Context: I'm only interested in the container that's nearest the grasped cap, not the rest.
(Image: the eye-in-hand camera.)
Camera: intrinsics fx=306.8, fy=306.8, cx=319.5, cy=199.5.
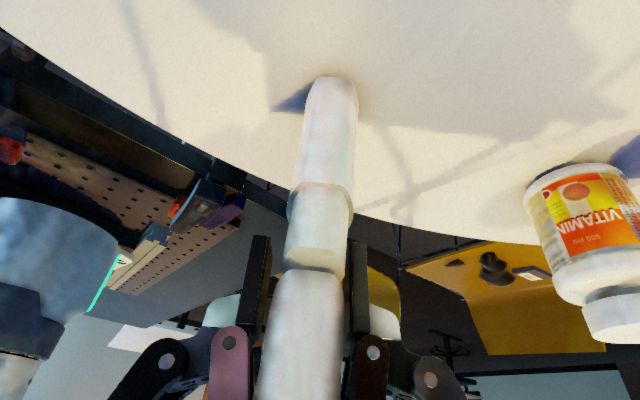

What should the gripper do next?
Swing the grasped cap's rear end 8° away from the viewer, pivoting on its leading end. Move the grasped cap 0.6 mm to the right and 15.8 mm toward the viewer. Then push it straight on.
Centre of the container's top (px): [313, 272]
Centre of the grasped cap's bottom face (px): [308, 299]
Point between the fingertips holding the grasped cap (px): [308, 248]
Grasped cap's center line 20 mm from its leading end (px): [302, 350]
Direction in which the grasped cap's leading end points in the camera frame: [0.08, -0.70, 0.70]
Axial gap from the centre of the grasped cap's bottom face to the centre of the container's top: 5.4 mm
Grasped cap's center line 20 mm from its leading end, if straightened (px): [302, 352]
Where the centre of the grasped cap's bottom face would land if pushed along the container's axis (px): [310, 287]
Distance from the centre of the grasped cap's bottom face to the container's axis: 15.8 mm
